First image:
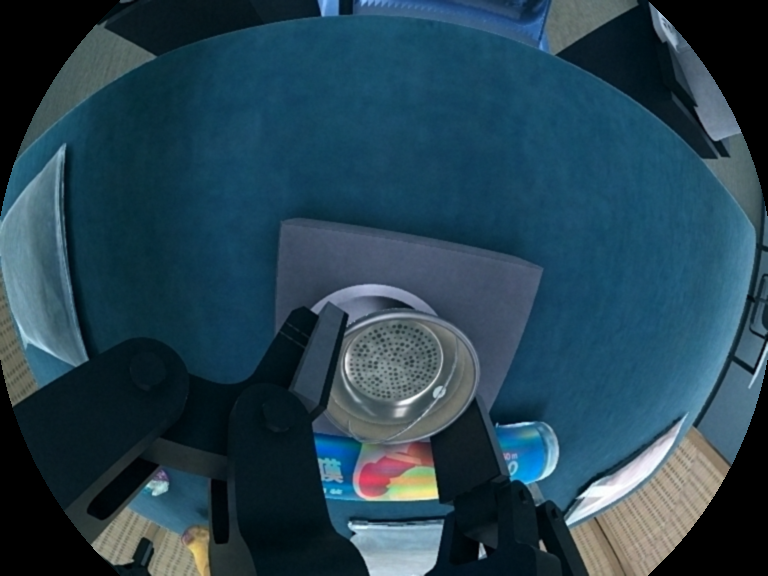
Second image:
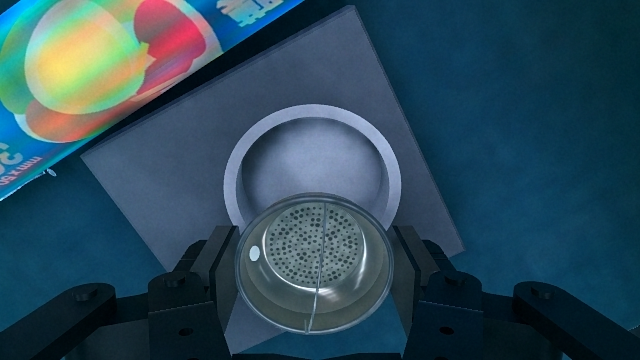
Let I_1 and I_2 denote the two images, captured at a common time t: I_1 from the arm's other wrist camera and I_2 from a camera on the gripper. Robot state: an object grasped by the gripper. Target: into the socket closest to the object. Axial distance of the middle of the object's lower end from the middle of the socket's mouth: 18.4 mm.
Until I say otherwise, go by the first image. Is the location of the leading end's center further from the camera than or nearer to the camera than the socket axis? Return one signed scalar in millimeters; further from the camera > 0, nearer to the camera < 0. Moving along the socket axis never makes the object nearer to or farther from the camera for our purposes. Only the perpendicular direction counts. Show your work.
The first image: leading end at (394, 363), socket at (371, 359)
The second image: leading end at (314, 246), socket at (313, 192)
Let g be the gap along the axis, d the offset away from the first image's camera, and s the offset to the right in the first image
s ≈ 8.3 mm
In the first image it looks 1.5 mm out along the axis: 0.54 g + 0.84 d - 0.06 s = 1.5
In the second image it looks 18.7 mm out along the axis: 0.39 g - 0.74 d + 0.56 s = 18.7
Solving: g = 18.3 mm, d = -9.4 mm
Answer: -9.4
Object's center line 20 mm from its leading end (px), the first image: (401, 401)
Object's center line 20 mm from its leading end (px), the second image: (314, 279)
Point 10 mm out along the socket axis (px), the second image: (313, 203)
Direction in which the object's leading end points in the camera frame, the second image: [-0.02, -0.37, 0.93]
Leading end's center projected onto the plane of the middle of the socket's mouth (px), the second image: (312, 222)
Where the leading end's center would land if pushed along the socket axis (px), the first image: (390, 338)
